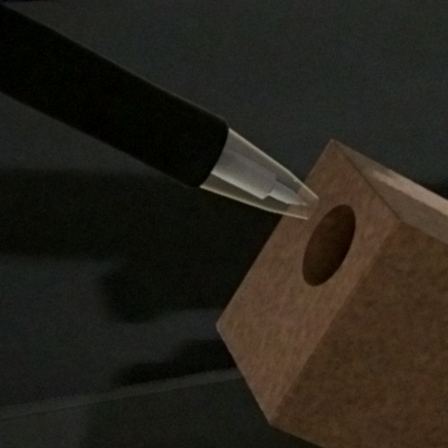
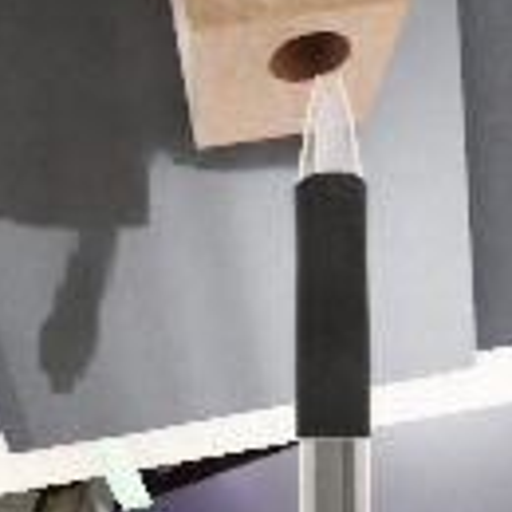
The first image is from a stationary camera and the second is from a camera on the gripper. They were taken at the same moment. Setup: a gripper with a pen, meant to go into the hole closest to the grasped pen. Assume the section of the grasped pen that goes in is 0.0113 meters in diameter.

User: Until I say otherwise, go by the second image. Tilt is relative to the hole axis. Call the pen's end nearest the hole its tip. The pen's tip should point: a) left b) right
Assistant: a
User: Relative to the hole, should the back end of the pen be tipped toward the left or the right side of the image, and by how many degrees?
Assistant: Toward the right side, 10 degrees
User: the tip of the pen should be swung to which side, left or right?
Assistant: left
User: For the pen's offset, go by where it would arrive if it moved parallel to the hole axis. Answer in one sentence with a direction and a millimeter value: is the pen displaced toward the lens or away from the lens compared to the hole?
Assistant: It is displaced 3.8 mm toward the lens.
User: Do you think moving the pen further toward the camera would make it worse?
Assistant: Yes
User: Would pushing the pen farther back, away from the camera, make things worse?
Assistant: No
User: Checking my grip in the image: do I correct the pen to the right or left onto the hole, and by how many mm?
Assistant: Left, 2.2 mm
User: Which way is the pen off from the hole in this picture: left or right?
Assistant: right
